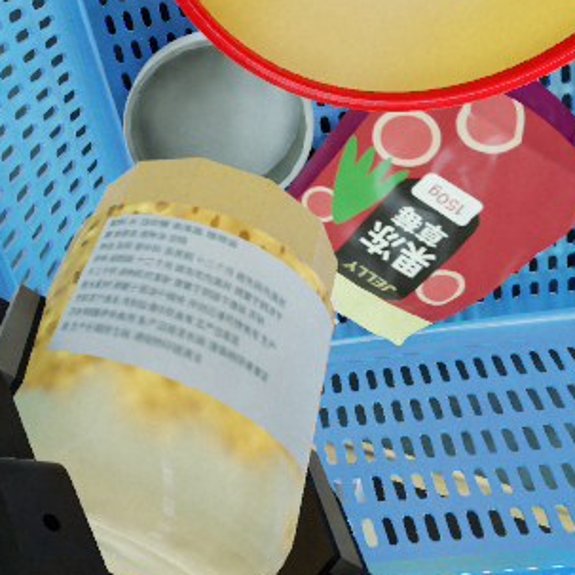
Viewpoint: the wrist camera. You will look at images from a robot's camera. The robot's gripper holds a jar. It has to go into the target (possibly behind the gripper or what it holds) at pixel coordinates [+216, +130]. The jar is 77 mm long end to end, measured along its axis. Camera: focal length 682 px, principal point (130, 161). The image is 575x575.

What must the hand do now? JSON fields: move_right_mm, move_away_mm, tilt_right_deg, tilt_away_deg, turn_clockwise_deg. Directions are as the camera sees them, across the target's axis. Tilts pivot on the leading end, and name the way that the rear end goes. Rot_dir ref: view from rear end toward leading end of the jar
{"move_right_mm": -0.3, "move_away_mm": 0.1, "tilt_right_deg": 14, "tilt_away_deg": -23, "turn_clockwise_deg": 0}
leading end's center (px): (213, 241)
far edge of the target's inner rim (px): (214, 208)
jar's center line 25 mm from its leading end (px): (186, 322)
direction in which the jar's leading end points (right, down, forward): [0.34, -0.71, 0.61]
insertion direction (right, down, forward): [0.13, -0.41, 0.90]
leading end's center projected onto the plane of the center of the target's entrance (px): (217, 130)
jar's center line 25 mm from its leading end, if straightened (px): (211, 297)
